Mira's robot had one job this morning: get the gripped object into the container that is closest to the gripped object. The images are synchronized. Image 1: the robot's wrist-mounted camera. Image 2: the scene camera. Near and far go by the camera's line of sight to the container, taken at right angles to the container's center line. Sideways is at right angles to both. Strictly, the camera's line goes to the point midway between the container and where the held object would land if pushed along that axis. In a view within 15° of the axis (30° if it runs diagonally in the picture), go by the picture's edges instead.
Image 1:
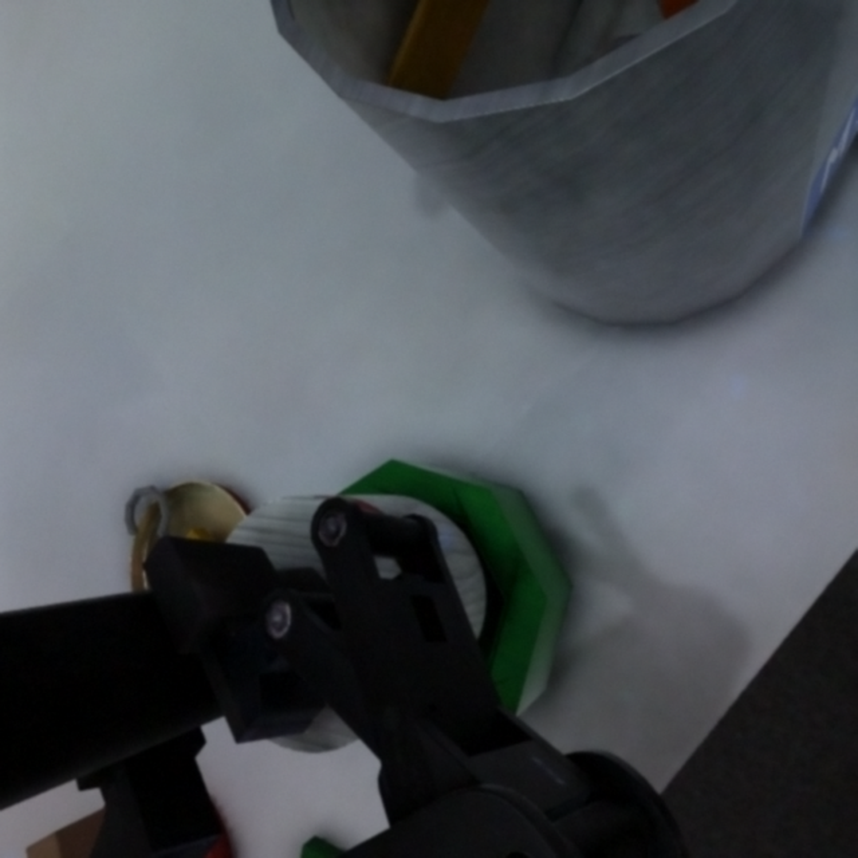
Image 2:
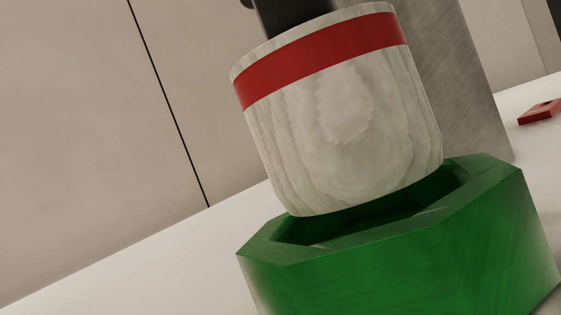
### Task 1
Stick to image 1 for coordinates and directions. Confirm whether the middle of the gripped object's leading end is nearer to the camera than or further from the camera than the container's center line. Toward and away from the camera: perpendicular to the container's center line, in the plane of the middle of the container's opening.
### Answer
Nearer

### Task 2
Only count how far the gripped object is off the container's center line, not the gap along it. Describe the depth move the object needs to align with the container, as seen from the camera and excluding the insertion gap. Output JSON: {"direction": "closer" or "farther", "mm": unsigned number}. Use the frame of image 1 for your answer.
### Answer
{"direction": "farther", "mm": 3.2}
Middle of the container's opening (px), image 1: (403, 604)
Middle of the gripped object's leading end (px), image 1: (403, 591)
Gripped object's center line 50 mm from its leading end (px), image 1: (285, 624)
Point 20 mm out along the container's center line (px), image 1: (365, 617)
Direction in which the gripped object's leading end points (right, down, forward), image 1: [0.44, 0.09, 0.89]
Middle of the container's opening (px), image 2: (363, 200)
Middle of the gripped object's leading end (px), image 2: (362, 185)
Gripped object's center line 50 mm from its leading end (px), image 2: (304, 34)
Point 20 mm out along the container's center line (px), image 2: (340, 138)
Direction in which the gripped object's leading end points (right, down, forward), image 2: [0.36, 0.93, 0.03]
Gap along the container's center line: 3.7 mm
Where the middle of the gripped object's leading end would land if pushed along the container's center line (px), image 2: (366, 196)
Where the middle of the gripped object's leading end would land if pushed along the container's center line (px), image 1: (409, 589)

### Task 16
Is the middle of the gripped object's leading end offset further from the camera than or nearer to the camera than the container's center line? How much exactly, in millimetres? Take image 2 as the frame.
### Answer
Further, 4.5 mm

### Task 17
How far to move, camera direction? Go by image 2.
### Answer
4.5 mm toward the camera.
